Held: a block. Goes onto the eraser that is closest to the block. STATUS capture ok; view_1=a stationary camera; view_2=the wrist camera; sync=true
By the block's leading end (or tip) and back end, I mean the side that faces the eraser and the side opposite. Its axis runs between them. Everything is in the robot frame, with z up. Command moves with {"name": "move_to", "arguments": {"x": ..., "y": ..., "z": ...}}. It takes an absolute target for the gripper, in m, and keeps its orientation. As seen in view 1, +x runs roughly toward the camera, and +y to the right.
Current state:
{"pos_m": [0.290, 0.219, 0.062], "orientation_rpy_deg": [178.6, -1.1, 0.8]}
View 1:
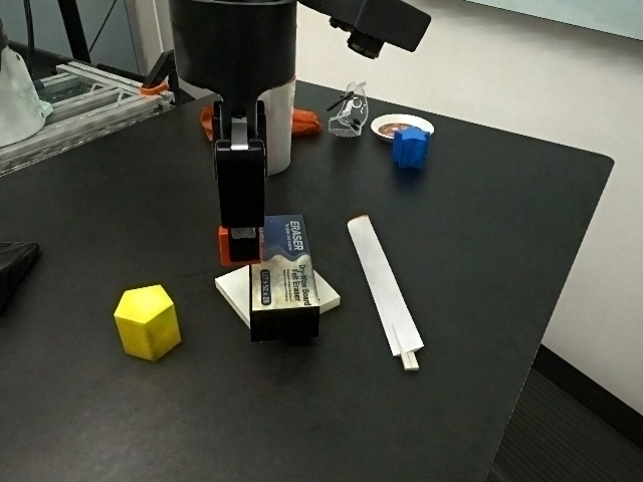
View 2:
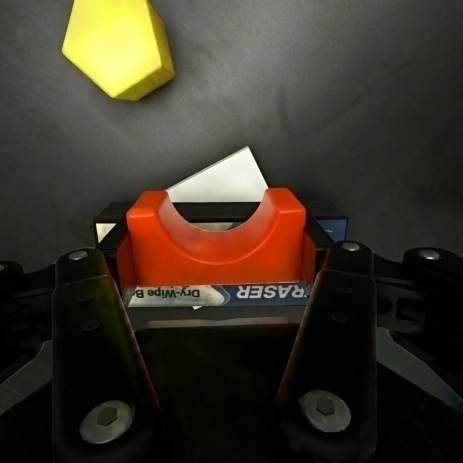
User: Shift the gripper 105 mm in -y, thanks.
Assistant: {"name": "move_to", "arguments": {"x": 0.290, "y": 0.114, "z": 0.062}}
